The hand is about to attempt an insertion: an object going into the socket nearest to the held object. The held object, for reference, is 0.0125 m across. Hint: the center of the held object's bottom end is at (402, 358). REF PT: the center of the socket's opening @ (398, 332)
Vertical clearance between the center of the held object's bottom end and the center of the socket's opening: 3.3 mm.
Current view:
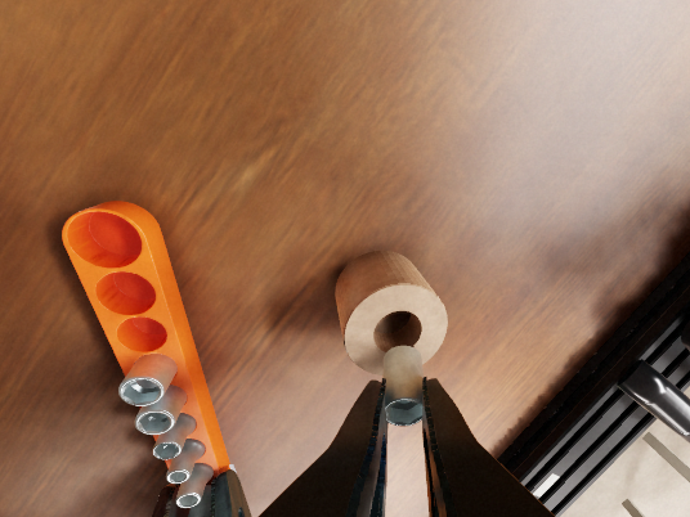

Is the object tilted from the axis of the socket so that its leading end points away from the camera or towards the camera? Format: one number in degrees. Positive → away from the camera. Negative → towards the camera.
-3
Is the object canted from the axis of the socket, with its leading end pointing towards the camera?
yes
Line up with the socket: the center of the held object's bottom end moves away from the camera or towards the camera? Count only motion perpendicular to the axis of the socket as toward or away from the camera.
towards
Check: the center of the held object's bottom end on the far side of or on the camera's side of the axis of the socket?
far side
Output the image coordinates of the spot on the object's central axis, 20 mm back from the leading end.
(404, 411)
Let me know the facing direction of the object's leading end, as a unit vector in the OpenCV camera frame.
[-0.07, -0.51, 0.86]
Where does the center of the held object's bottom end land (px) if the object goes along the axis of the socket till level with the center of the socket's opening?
(400, 352)
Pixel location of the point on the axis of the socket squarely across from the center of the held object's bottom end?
(400, 338)
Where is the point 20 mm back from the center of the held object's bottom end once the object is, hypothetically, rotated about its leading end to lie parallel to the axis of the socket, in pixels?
(421, 403)
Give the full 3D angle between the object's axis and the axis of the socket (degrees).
15°
